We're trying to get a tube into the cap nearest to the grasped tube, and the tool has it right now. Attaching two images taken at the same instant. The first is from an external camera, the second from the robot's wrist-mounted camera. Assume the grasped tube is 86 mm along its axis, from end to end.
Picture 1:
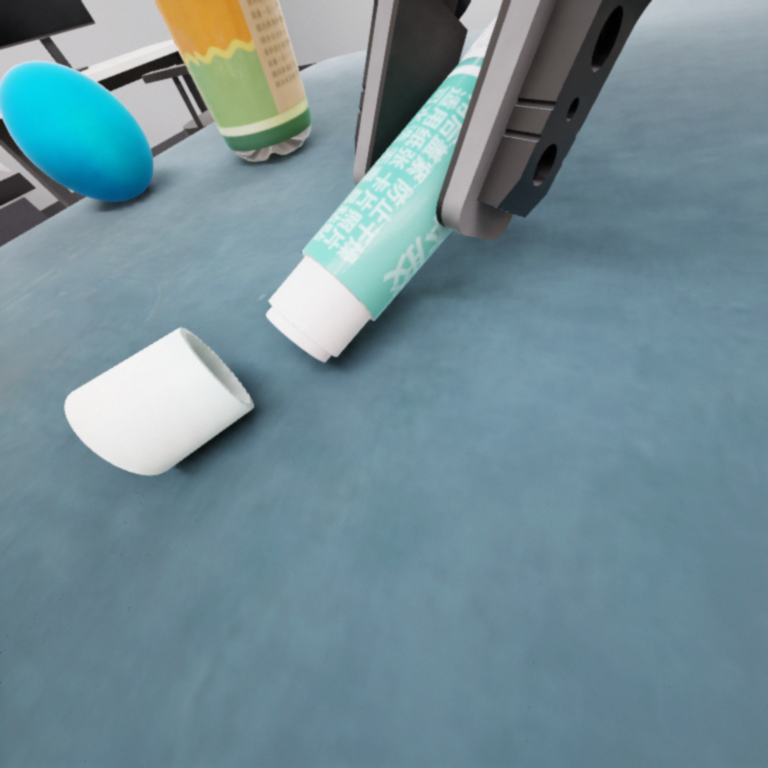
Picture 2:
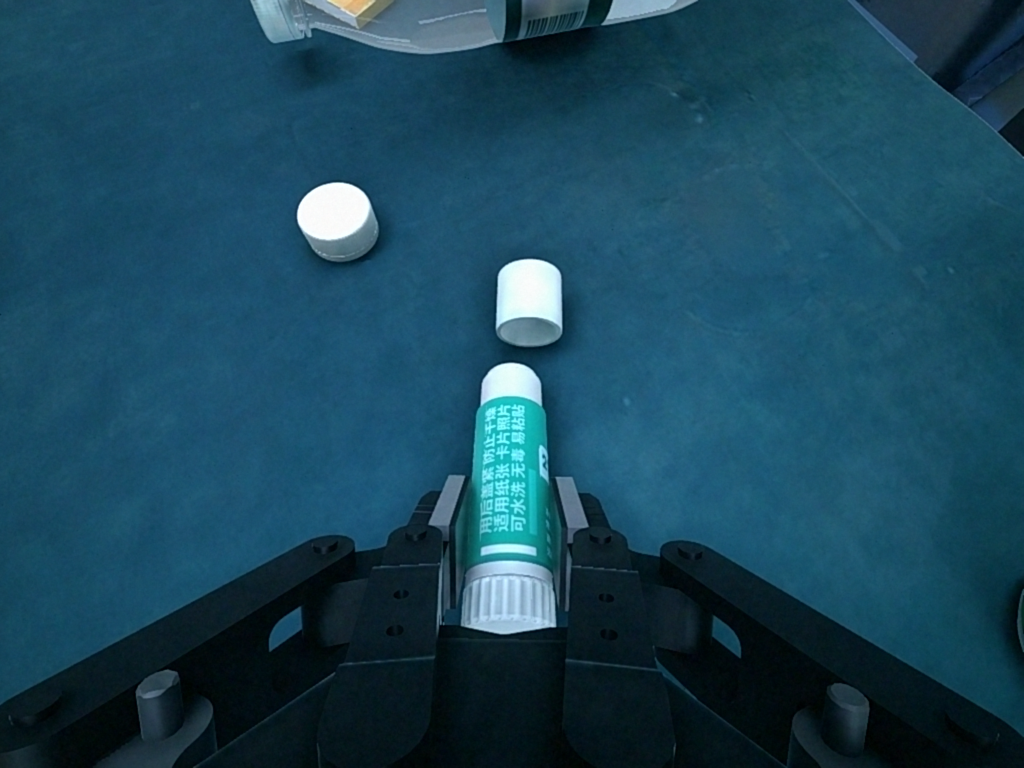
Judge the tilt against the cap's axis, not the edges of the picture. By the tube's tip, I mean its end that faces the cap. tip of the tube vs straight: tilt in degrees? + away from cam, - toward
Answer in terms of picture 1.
+11.6°
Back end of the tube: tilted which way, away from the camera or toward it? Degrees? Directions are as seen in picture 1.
Toward the camera, 11.6°
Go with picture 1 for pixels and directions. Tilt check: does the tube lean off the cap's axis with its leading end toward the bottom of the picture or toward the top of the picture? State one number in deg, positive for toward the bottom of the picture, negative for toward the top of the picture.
+14.9
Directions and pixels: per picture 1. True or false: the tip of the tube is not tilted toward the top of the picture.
True
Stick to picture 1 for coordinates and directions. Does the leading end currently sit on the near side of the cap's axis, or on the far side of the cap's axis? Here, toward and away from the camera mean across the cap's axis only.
Near side
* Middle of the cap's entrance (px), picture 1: (220, 369)
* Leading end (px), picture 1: (296, 339)
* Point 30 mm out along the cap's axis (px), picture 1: (317, 305)
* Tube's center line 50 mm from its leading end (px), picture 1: (424, 188)
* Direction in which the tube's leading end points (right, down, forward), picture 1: [-0.66, 0.75, 0.04]
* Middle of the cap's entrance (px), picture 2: (529, 332)
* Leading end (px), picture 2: (511, 380)
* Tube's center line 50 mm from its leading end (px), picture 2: (509, 505)
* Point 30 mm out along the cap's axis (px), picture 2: (528, 407)
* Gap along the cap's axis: 19 mm
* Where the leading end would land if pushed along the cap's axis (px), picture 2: (512, 332)
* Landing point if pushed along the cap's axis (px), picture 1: (230, 384)
